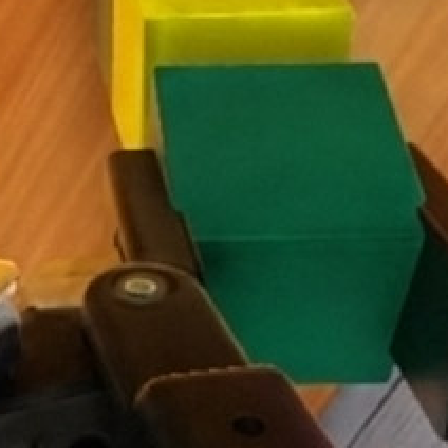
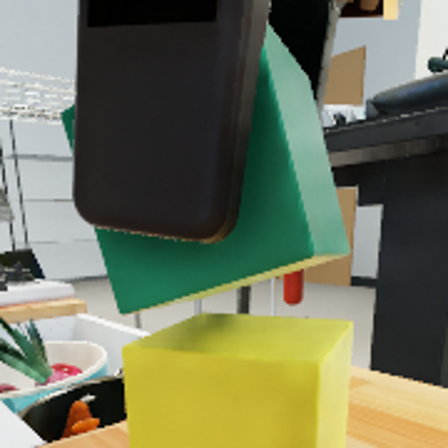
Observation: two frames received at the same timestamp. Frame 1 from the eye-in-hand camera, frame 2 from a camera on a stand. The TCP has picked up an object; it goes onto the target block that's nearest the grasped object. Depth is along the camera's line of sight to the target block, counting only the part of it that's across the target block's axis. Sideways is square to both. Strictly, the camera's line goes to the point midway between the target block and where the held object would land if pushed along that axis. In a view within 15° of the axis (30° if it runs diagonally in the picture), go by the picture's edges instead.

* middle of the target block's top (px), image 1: (244, 110)
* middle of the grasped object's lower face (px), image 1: (253, 140)
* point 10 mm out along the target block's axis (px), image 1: (262, 145)
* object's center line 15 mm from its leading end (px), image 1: (271, 226)
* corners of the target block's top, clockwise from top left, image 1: (143, 18), (357, 8), (338, 195), (138, 206)
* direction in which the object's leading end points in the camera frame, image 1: [-0.02, -0.67, 0.74]
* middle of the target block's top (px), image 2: (246, 331)
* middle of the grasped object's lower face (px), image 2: (244, 283)
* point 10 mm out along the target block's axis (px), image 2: (246, 267)
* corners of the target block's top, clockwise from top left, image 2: (117, 345), (201, 311), (355, 319), (321, 364)
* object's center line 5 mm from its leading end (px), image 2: (235, 251)
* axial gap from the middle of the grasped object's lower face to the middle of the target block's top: 7.5 mm
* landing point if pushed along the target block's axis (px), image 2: (244, 330)
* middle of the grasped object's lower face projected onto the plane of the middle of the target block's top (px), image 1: (240, 114)

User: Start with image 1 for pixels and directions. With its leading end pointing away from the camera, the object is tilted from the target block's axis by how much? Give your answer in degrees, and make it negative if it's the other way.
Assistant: -14

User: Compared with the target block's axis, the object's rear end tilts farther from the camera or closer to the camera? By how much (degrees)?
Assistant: 14° farther

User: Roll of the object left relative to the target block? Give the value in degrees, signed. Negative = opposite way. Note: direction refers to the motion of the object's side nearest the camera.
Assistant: 0

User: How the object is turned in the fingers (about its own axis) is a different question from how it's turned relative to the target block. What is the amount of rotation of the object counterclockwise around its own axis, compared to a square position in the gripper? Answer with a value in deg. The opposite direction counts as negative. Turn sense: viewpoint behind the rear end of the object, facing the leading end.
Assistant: 0

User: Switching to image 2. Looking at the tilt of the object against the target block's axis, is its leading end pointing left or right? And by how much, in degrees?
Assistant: 15° right

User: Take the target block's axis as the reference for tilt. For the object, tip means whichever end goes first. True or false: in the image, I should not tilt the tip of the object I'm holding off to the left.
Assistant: False

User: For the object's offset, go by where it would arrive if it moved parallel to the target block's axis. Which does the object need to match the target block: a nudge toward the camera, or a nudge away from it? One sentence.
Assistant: It needs a nudge toward the camera.

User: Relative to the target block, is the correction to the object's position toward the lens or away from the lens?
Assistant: Toward the lens
